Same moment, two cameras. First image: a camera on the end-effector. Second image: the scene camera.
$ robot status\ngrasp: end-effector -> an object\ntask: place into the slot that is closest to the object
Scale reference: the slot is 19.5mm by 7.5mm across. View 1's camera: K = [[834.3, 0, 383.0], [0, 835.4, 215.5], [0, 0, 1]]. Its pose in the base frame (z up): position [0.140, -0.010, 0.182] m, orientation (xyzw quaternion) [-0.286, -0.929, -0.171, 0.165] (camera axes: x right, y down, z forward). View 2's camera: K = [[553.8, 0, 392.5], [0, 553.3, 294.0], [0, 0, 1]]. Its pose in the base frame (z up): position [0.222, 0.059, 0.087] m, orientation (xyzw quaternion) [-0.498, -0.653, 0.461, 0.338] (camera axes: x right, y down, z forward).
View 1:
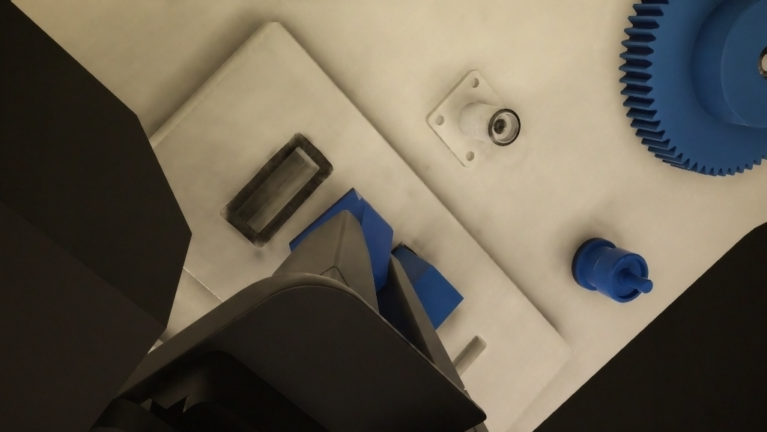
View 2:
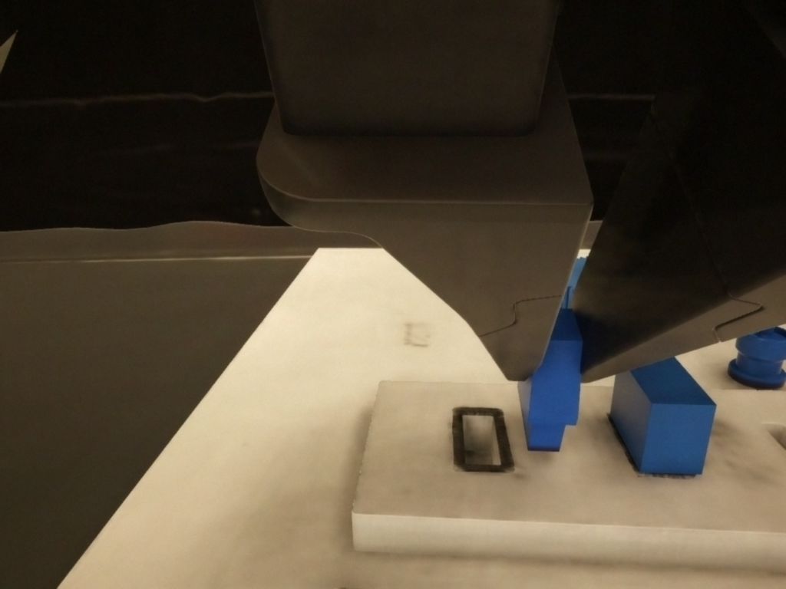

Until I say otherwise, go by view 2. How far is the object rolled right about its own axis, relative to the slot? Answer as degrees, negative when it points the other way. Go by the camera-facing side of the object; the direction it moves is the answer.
0.8

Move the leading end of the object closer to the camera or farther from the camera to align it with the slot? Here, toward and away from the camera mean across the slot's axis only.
closer

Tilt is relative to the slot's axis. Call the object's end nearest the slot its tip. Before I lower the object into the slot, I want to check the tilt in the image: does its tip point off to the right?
No

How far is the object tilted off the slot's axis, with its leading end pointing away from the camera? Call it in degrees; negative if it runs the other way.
15.7

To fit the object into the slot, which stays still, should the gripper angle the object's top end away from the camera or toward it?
Angle the top end 15.7 degrees away from the camera.
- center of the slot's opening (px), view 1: (278, 190)
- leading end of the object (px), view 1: (330, 224)
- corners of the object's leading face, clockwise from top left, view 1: (288, 243), (353, 186), (372, 206), (308, 261)
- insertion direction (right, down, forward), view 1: [-0.40, -0.22, 0.89]
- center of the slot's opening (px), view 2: (480, 436)
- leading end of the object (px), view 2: (537, 416)
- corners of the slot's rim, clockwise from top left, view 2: (461, 412), (493, 413), (502, 465), (465, 464)
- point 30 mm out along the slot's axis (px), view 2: (485, 310)
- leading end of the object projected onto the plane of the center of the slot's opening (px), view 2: (535, 432)
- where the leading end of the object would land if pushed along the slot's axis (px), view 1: (323, 220)

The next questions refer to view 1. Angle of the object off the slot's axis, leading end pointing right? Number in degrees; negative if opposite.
11.1

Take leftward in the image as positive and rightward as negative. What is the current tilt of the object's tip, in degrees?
-11.1°
